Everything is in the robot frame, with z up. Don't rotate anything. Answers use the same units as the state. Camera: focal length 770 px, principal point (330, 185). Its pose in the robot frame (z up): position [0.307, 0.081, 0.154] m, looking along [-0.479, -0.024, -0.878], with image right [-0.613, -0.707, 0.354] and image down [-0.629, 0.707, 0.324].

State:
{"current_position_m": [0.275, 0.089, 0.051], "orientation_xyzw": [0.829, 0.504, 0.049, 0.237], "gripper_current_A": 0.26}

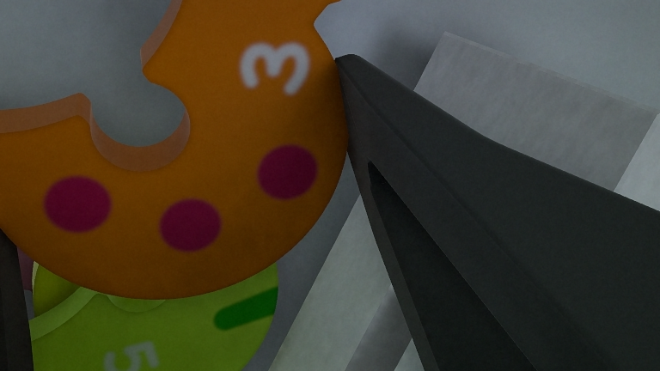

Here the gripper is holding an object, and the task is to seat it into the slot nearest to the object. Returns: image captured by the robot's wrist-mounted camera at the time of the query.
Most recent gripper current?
0.26 A
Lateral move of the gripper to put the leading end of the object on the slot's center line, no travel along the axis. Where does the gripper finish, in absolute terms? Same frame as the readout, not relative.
[0.275, 0.089, 0.051]
